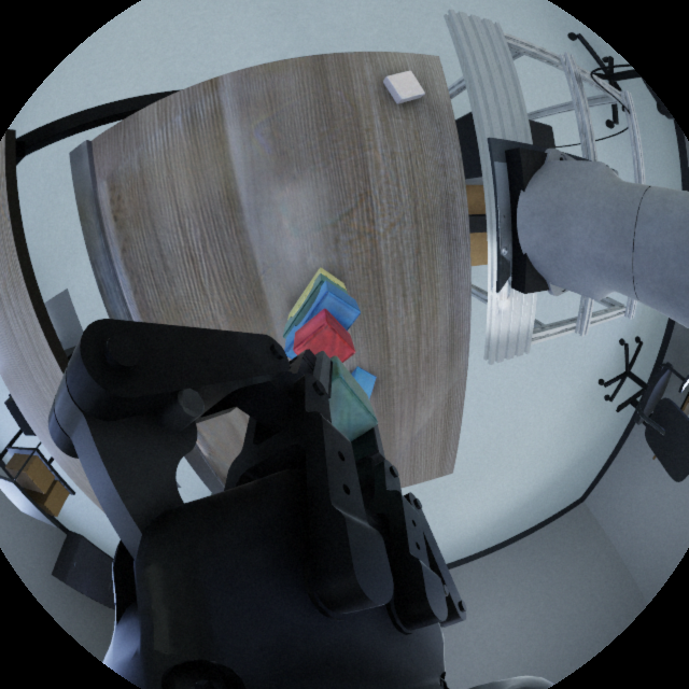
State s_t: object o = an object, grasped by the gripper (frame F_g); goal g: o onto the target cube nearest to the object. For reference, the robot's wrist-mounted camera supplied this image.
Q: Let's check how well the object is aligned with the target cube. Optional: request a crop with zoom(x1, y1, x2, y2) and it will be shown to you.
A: zoom(240, 300, 410, 470)
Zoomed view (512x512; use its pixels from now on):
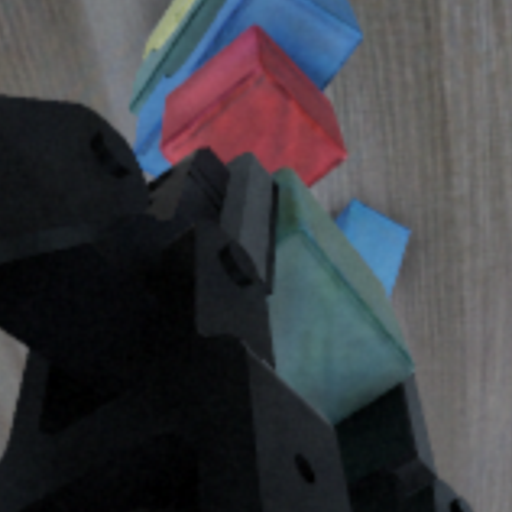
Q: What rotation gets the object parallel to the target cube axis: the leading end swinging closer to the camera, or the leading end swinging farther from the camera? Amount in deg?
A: 11 degrees closer
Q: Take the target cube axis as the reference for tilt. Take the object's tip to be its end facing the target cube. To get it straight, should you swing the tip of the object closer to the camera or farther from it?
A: closer
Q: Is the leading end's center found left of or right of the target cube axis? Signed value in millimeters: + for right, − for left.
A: 0
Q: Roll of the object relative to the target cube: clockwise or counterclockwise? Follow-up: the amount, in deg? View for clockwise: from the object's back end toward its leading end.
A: 5 degrees clockwise
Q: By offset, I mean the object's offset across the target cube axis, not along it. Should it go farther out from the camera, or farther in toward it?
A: Farther in toward the camera, 2 mm.
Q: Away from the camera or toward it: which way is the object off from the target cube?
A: away
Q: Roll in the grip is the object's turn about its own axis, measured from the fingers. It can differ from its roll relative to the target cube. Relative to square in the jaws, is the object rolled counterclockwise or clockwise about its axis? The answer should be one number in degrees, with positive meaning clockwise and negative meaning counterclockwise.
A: 1
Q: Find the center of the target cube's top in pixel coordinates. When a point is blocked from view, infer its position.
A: (254, 156)
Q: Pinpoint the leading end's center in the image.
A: (265, 276)
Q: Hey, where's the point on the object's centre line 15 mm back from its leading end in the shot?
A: (270, 317)
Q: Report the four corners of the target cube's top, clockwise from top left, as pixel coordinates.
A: (157, 154), (262, 66), (350, 159), (247, 238)
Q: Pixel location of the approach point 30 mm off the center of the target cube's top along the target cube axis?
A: (263, 234)
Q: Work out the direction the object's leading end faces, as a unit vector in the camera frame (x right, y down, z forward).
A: [-0.10, -0.26, 0.96]
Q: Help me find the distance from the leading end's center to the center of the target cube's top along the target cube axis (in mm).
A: 41
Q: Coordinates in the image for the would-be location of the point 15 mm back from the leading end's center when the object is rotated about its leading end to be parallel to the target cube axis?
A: (272, 333)
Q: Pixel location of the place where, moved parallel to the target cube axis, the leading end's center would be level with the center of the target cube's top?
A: (253, 163)
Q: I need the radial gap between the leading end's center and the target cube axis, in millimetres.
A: 2
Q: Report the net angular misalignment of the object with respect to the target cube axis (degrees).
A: 11
